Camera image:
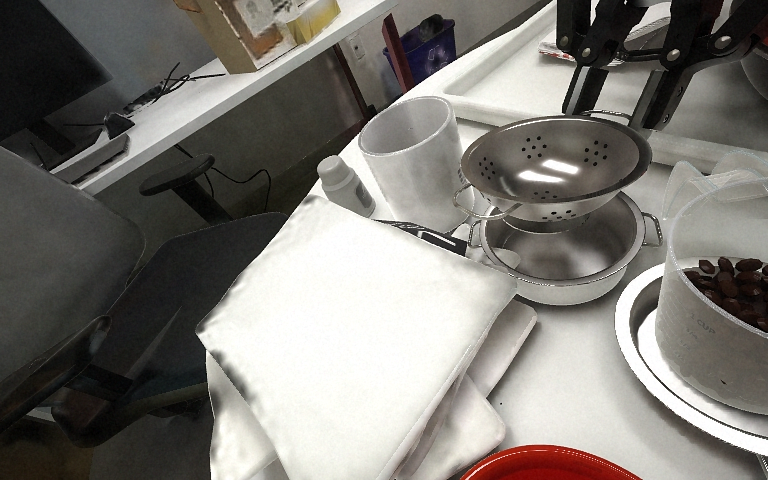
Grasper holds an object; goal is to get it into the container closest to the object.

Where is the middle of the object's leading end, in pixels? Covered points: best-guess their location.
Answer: (542, 206)
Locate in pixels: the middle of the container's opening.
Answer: (553, 224)
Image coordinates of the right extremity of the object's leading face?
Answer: (591, 205)
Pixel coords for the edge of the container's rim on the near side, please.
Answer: (556, 279)
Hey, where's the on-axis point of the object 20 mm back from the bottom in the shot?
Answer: (544, 181)
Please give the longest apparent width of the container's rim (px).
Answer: 150
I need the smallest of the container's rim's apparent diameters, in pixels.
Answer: 99
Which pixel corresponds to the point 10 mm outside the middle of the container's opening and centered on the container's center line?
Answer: (553, 214)
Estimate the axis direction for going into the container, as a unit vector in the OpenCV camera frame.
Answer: [0.36, 0.63, 0.68]
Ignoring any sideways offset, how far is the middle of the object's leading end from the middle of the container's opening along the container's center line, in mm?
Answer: 15 mm
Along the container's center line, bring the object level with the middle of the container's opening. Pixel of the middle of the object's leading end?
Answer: (543, 221)
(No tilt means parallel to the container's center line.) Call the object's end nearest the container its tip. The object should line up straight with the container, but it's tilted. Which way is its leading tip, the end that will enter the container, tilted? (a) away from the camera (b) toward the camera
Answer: b
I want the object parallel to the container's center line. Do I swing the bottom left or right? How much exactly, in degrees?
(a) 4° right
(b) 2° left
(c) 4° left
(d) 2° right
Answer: a
